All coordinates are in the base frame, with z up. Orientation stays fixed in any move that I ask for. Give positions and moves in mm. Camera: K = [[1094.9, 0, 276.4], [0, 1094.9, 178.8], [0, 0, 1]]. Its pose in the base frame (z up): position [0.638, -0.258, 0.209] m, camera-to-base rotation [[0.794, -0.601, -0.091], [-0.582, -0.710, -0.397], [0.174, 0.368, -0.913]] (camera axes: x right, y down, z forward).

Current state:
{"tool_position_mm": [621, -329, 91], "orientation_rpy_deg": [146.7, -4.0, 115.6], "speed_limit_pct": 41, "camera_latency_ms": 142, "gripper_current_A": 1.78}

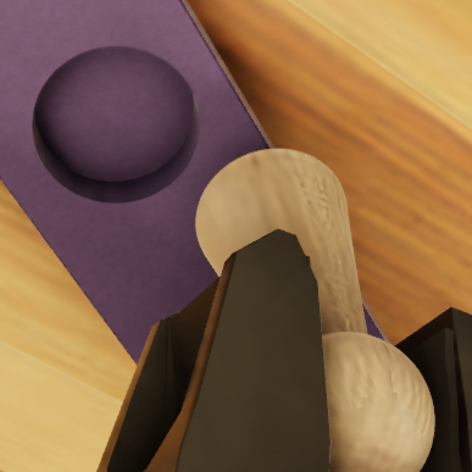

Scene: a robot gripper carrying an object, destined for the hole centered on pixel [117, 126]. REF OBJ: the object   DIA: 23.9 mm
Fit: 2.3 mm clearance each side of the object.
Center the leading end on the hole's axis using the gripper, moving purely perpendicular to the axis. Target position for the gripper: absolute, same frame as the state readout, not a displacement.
[607, -310, 91]
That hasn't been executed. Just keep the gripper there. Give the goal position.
[621, -329, 91]
